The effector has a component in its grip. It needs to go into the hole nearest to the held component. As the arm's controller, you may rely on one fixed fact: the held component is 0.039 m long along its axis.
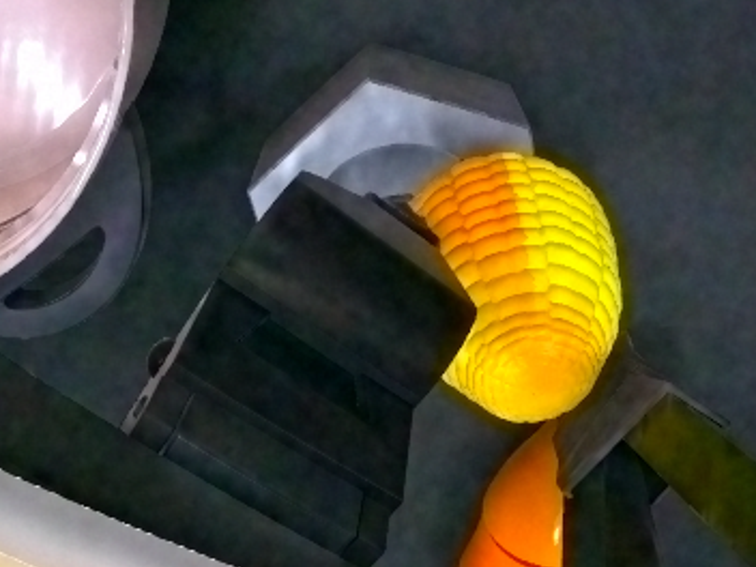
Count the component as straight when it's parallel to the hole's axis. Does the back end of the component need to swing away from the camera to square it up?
No
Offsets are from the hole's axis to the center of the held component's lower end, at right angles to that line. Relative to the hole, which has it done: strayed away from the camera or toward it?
toward
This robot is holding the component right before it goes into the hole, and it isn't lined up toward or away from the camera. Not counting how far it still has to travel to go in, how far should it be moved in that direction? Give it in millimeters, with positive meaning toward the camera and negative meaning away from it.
-5.4 mm
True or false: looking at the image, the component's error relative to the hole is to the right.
True
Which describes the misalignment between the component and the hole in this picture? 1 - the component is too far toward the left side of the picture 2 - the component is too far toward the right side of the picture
2
